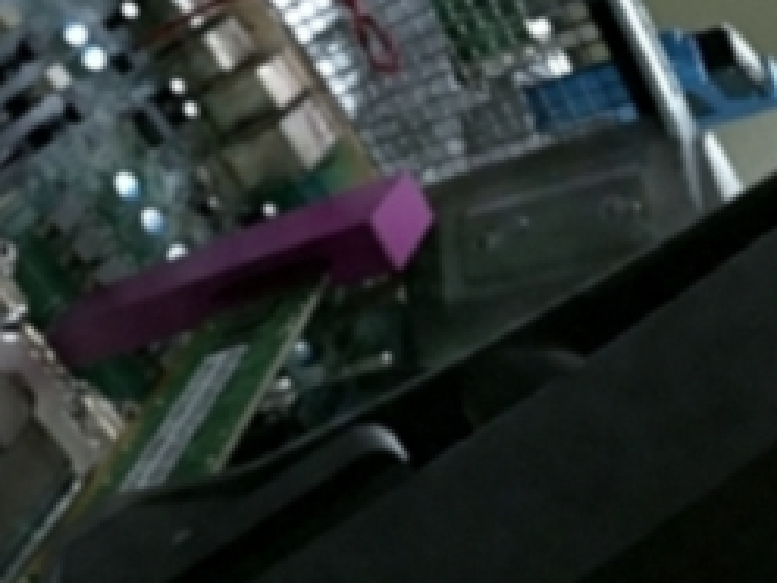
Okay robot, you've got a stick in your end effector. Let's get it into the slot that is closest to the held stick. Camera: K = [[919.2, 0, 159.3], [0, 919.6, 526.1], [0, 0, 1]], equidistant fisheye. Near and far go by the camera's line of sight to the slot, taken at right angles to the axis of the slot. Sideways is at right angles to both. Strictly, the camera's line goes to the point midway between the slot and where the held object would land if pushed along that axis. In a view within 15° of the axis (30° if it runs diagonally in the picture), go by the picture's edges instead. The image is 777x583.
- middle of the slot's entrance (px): (268, 281)
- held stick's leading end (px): (263, 299)
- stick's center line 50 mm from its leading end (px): (153, 471)
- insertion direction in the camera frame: [0.51, -0.71, 0.48]
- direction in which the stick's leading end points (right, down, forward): [0.43, -0.71, 0.56]
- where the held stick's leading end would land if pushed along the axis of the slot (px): (274, 286)
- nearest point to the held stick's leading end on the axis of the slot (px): (257, 294)

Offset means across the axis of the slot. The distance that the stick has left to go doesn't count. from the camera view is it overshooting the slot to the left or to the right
to the right

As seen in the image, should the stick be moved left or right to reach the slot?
Left

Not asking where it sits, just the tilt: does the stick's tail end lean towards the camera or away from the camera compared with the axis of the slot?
towards

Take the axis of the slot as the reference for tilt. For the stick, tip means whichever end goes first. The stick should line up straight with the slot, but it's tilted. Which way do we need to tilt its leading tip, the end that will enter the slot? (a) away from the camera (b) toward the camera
b
